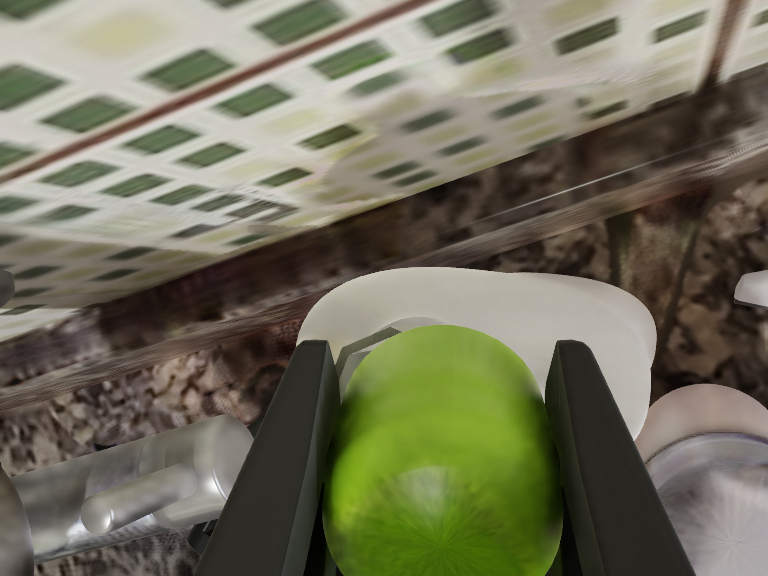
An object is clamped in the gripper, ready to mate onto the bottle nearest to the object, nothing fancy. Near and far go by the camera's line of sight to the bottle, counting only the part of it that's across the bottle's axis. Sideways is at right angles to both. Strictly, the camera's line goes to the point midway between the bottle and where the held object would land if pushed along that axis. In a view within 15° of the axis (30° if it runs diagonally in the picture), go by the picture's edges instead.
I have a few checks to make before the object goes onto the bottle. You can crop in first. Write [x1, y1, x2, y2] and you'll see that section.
[280, 106, 750, 576]
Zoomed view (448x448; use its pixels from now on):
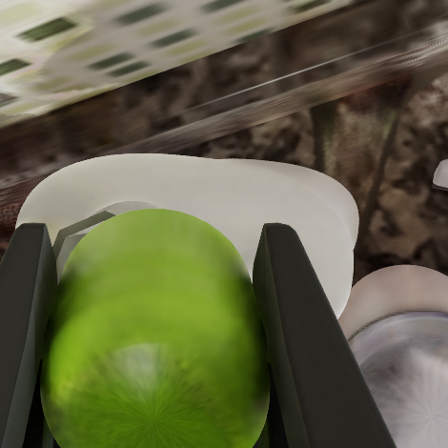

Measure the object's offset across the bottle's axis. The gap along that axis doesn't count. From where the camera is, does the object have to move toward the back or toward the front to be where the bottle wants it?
back

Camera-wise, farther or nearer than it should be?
Nearer

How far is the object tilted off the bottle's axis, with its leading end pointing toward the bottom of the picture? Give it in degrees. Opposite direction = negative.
-20

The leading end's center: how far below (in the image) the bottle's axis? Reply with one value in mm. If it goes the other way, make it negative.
5.4

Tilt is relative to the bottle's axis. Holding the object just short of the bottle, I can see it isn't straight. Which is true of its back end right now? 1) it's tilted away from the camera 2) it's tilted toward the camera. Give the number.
2

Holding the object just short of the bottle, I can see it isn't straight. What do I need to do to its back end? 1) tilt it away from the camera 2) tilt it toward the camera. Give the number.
1

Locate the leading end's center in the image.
[154, 297]

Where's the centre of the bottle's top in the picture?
[105, 280]

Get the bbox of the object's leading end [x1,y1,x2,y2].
[59, 206, 251, 383]

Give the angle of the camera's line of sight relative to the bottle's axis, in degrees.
19°

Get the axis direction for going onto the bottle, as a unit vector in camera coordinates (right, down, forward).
[0.31, 0.00, 0.95]

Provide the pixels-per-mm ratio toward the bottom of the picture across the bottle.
6.6

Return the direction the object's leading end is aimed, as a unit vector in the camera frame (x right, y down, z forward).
[0.07, -0.27, 0.96]

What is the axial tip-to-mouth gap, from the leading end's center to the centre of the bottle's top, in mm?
9.5 mm

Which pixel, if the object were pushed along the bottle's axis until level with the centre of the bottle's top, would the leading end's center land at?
[170, 288]
